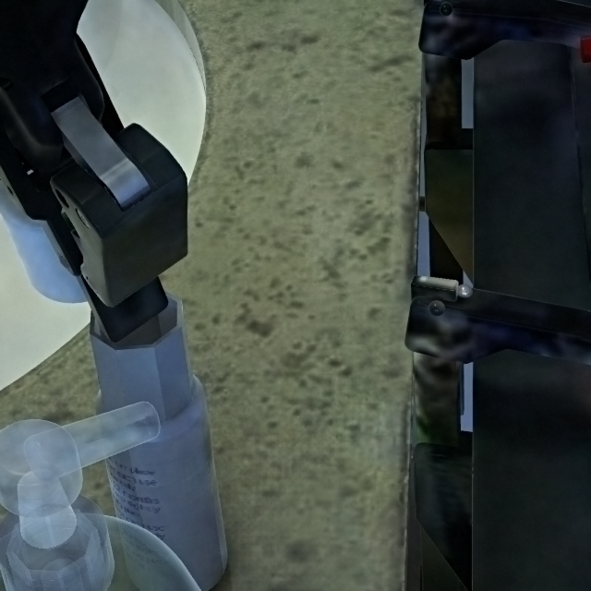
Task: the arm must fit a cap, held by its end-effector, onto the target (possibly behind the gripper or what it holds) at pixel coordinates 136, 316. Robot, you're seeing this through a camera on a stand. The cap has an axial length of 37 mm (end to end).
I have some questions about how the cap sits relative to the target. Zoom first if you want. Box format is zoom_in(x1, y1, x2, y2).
zoom_in(0, 160, 280, 440)
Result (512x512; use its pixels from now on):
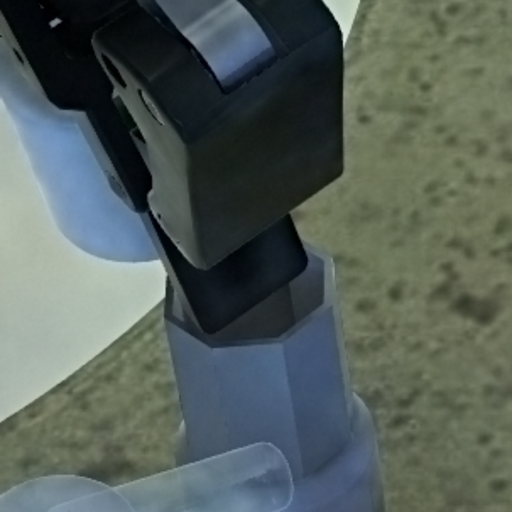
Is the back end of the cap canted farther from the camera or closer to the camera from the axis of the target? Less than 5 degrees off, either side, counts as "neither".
closer
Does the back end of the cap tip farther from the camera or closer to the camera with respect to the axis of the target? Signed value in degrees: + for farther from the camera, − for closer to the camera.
-7
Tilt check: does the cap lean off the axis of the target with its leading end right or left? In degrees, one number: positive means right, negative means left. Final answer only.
+7
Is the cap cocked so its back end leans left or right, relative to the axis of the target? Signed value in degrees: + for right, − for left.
-7
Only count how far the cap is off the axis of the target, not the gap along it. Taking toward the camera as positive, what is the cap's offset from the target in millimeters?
-11.8 mm
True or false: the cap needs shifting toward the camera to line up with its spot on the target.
True
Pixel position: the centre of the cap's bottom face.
x=151, y=185
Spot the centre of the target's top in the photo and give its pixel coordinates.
x=248, y=287
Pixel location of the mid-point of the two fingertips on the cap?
x=184, y=223
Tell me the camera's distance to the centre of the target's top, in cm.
54.8 cm
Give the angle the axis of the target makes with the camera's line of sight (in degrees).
48 degrees
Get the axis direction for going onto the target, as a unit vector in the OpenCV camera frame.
[0.06, 0.74, 0.67]
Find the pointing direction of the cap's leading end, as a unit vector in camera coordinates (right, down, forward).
[0.16, 0.62, 0.77]
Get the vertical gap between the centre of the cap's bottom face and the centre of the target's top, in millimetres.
15.7 mm
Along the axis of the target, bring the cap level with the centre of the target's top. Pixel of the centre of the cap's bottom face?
x=164, y=254
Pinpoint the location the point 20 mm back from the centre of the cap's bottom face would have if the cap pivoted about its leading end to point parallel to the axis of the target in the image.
x=133, y=92
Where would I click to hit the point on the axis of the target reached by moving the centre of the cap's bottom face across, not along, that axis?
x=236, y=217
